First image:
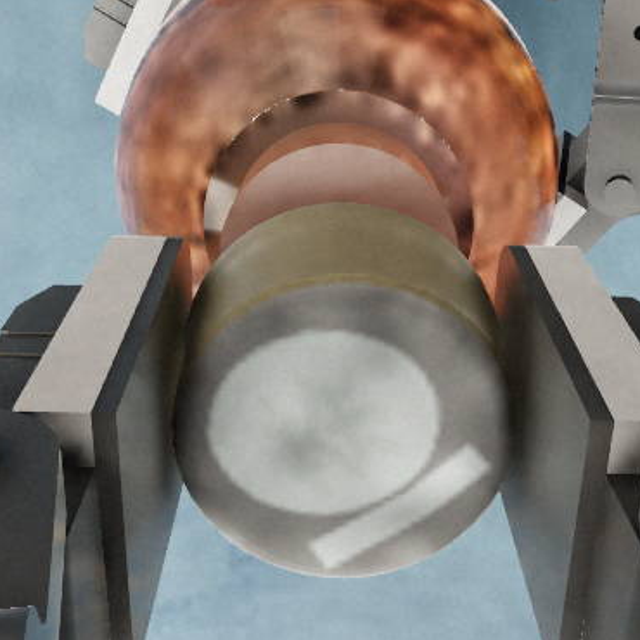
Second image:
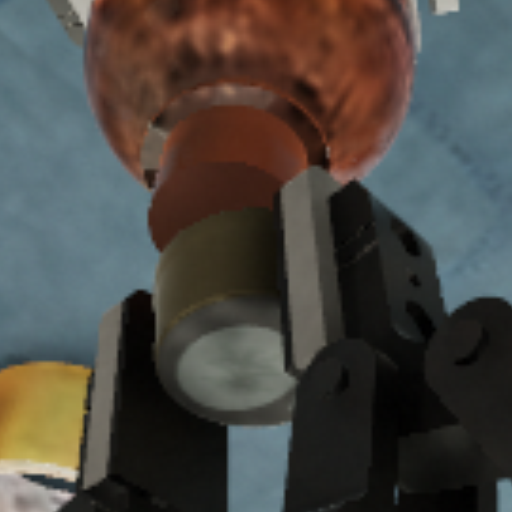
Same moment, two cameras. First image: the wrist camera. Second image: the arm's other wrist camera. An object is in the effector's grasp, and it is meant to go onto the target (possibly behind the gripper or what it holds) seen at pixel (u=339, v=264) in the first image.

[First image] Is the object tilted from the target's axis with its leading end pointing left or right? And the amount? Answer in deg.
0°
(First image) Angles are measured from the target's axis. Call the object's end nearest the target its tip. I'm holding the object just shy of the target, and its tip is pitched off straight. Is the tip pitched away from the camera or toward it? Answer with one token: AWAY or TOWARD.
TOWARD
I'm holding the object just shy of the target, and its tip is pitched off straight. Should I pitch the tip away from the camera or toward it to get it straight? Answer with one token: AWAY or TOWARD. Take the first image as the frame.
AWAY
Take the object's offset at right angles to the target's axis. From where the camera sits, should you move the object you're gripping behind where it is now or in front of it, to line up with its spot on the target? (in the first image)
In front
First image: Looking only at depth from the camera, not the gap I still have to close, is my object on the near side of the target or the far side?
It's on the far side.
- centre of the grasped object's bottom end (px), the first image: (342, 351)
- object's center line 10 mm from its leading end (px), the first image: (344, 399)
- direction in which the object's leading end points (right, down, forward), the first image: [-0.04, -0.43, 0.90]
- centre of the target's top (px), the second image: (226, 225)
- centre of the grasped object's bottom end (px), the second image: (254, 282)
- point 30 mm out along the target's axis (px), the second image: (208, 356)
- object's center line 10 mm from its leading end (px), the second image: (255, 328)
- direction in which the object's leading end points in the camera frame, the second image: [-0.04, -0.56, 0.83]
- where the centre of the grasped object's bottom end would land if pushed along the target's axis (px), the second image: (257, 250)
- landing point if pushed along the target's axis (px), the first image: (341, 326)
